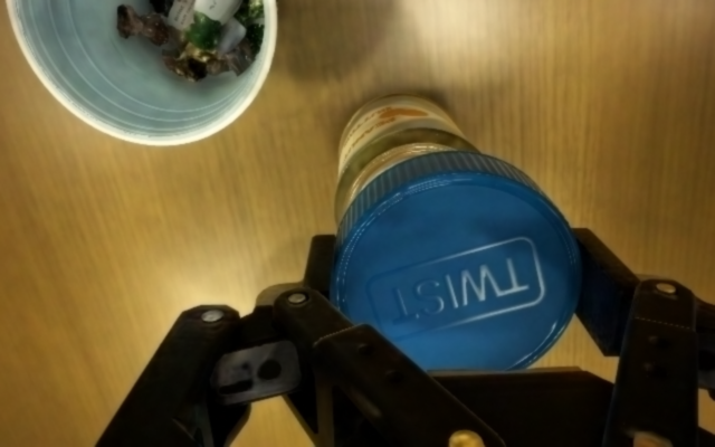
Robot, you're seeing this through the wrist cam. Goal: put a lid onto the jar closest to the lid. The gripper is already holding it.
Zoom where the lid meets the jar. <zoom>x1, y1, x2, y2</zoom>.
<zoom>270, 57, 660, 447</zoom>
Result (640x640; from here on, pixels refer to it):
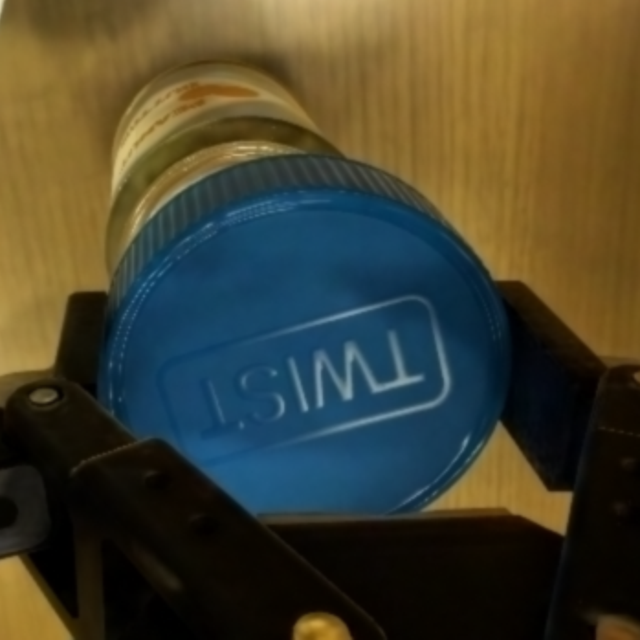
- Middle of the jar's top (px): [251, 285]
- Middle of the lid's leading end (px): [289, 335]
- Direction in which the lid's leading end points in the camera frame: [0.01, -0.38, 0.92]
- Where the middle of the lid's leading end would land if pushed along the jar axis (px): [256, 244]

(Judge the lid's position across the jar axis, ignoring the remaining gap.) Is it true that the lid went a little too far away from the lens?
No

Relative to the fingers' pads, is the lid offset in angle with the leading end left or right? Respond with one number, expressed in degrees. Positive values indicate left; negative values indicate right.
-1

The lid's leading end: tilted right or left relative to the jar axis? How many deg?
1° right
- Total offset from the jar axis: 10.8 mm
